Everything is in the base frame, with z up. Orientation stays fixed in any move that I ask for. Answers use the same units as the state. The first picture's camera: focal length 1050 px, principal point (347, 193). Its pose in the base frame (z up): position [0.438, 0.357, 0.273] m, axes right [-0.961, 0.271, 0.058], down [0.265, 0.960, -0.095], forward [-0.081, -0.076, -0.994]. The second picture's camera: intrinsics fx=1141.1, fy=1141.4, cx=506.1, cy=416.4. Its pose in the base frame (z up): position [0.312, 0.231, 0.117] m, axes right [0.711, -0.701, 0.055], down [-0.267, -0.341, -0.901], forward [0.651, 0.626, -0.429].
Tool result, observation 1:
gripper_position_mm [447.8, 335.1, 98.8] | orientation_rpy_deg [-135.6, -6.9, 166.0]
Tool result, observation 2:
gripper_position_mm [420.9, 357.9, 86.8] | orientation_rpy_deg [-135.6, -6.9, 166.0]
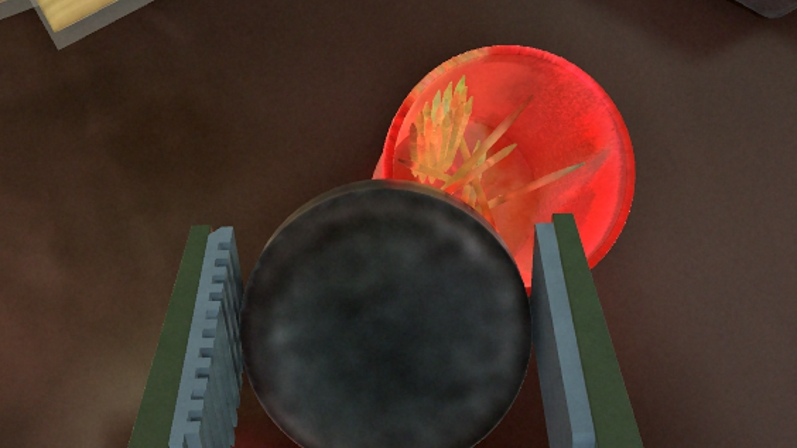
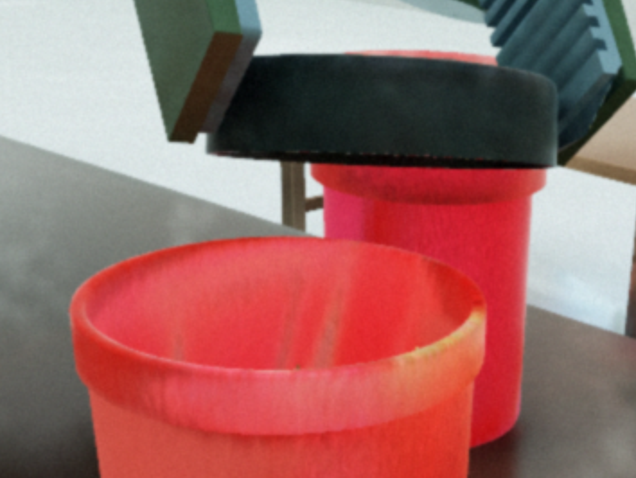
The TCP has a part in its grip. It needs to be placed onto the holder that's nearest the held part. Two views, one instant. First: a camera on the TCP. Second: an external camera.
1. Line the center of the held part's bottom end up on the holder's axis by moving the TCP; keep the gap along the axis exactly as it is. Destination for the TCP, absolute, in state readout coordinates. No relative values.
[388.2, 337.0, 86.8]

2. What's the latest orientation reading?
[-135.6, -6.9, 166.0]

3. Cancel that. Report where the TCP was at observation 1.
[447.8, 335.1, 98.8]
